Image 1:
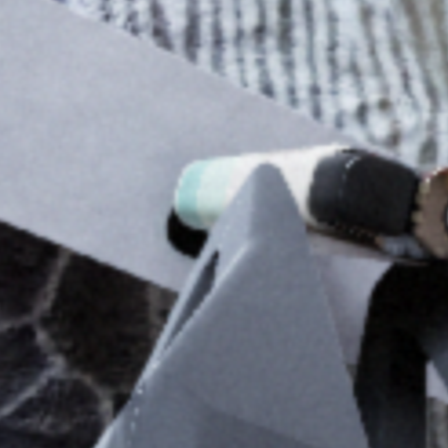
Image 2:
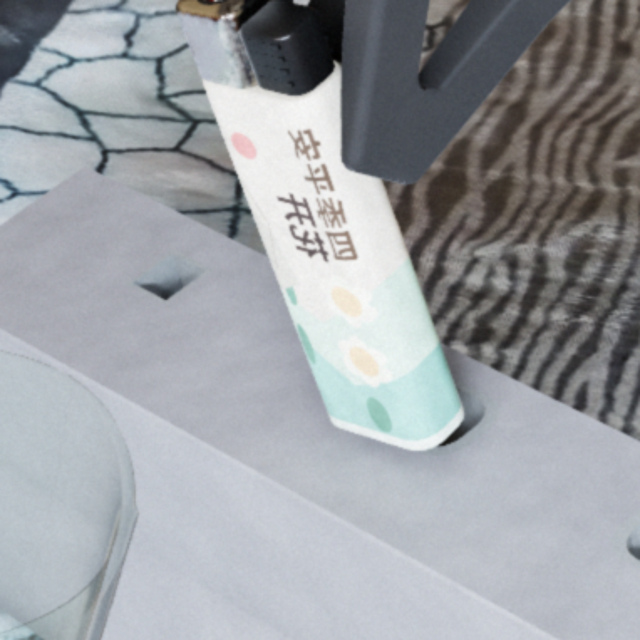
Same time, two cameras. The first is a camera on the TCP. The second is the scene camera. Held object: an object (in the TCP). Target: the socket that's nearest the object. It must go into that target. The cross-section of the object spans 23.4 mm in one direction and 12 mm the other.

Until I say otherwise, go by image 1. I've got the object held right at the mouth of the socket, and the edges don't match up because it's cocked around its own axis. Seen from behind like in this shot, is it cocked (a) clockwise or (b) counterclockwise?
b
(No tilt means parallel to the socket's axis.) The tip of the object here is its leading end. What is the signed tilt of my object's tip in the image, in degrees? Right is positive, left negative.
-4°
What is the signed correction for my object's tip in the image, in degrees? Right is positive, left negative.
4°
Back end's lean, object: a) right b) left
a
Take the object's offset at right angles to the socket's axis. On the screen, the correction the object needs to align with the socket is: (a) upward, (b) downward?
(b) downward
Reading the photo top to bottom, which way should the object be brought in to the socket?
Toward the bottom
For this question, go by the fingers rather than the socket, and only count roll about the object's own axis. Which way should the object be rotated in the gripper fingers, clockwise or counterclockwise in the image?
Clockwise
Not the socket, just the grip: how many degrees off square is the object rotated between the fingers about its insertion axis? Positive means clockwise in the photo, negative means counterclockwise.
-7°
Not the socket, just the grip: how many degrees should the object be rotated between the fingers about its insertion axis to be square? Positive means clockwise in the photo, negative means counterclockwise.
7°
